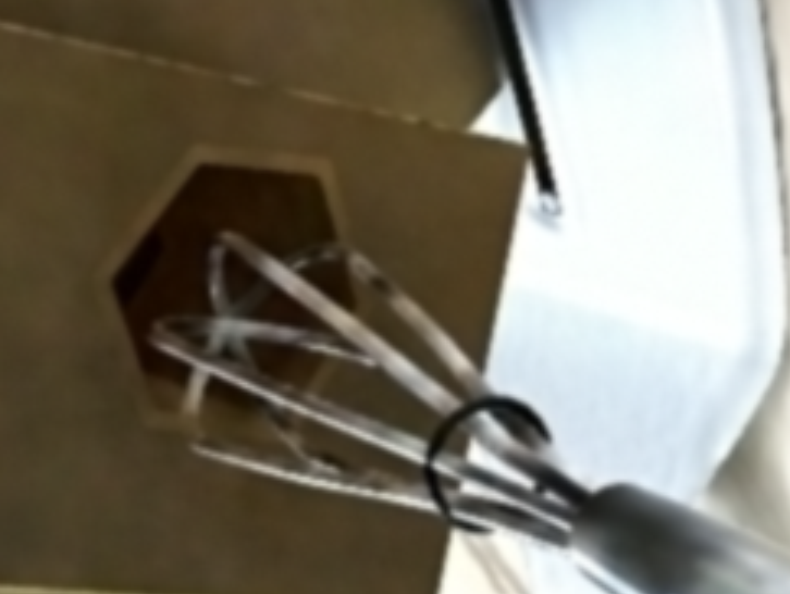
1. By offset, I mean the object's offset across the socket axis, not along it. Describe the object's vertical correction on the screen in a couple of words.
Move it up
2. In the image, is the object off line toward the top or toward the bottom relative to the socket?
Toward the bottom
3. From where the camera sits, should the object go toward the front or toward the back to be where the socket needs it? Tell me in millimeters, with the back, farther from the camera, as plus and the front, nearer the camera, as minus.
+1.1 mm
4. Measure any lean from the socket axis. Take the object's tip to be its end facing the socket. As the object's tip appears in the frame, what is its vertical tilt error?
Tip tilted up
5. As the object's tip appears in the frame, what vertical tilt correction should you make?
Tip tilted down
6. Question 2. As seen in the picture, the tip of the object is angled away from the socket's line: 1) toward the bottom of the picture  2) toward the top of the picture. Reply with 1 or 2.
2
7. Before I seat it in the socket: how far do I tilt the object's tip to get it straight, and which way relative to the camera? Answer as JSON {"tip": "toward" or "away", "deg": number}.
{"tip": "toward", "deg": 10}
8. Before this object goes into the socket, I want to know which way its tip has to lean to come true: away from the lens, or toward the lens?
Toward the lens
